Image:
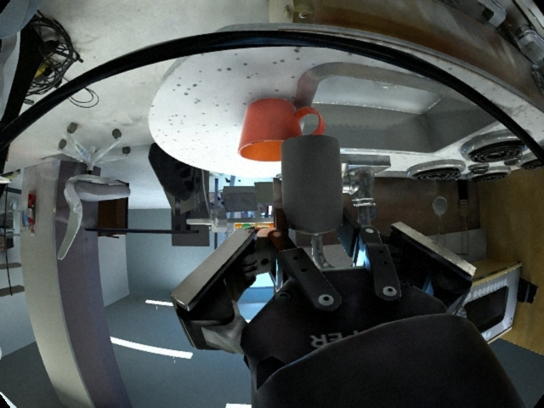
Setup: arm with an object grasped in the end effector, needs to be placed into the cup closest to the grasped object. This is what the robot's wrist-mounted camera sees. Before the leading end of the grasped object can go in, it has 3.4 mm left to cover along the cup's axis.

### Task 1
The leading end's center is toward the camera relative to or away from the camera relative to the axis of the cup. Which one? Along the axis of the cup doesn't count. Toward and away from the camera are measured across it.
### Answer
Toward
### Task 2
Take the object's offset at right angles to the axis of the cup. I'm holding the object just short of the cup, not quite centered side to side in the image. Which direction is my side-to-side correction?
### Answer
Leftward.
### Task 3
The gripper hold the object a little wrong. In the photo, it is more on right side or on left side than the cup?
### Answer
Right side
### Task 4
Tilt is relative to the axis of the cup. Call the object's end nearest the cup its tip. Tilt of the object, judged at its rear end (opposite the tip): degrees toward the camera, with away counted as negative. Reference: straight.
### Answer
-4°
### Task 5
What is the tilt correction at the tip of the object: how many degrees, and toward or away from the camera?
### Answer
4° away from the camera
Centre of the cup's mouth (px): (272, 152)
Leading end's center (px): (309, 143)
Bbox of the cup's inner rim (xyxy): [240, 141, 303, 161]
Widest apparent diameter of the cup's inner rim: 63 px
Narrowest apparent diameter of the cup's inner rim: 20 px
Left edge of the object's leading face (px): (280, 144)
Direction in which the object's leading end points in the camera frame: [-0.03, -1.00, 0.03]
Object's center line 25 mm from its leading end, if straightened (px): (312, 177)
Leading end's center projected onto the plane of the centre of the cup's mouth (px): (309, 139)
